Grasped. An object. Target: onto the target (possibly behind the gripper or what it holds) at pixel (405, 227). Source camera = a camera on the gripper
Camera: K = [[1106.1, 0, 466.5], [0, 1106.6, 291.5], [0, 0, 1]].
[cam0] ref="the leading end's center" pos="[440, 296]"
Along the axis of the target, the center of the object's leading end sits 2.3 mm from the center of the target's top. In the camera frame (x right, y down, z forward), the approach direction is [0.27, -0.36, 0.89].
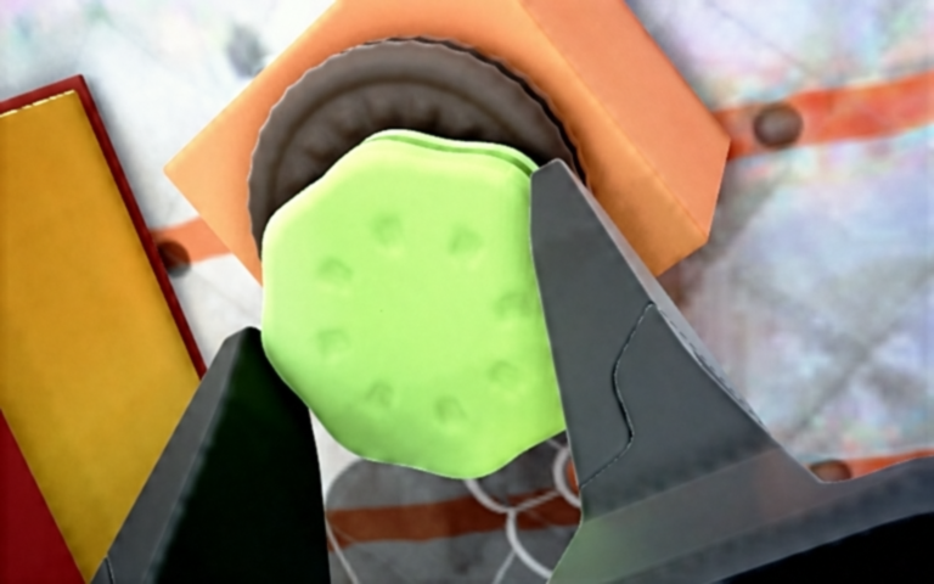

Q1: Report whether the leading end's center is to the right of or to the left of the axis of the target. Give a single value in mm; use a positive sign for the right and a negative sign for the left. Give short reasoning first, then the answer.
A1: Leading end at [440, 296], target at [405, 227]
Gap along the axis ≈ 2.3 mm
Pushed straight on, it lands at [445, 290]
Its miss has a component of 39.0 px to the right
Scale that way ≈ 7.15 px/mm
Offset = 39.0 / 7.15 = 5.5 mm
Final answer: +5.5

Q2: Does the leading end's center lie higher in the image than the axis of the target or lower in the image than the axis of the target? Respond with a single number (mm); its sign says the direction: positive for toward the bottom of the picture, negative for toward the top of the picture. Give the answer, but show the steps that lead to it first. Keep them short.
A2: Leading end at [440, 296], target at [405, 227]
Gap along the axis ≈ 2.3 mm
Pushed straight on, it lands at [445, 290]
Its miss has a component of 59.5 px toward the bottom of the picture
Scale that way ≈ 7.0 px/mm
Offset = 59.5 / 7.0 = 8.5 mm
Final answer: +8.5
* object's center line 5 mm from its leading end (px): [430, 311]
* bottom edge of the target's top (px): [408, 385]
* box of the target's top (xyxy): [245, 51, 578, 383]
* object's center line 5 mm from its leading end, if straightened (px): [429, 310]
